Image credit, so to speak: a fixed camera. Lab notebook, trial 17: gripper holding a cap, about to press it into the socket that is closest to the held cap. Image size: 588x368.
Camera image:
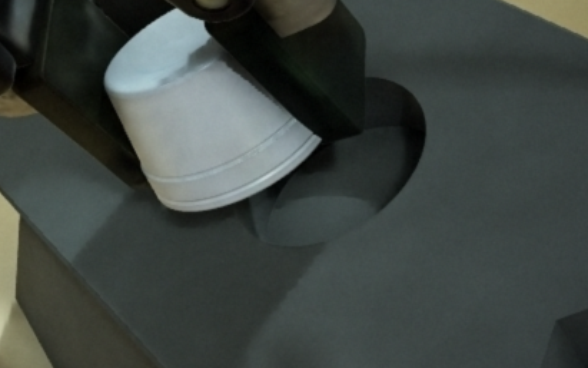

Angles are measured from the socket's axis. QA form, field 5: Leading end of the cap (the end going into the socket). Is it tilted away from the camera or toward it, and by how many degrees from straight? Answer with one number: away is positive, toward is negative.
-14°
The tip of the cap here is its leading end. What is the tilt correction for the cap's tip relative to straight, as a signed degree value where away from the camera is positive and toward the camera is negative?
+14°
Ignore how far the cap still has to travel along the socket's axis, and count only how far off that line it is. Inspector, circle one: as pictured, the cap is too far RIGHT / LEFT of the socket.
Left
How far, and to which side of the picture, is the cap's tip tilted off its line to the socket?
7° to the left
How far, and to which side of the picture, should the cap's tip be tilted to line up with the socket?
7° to the right
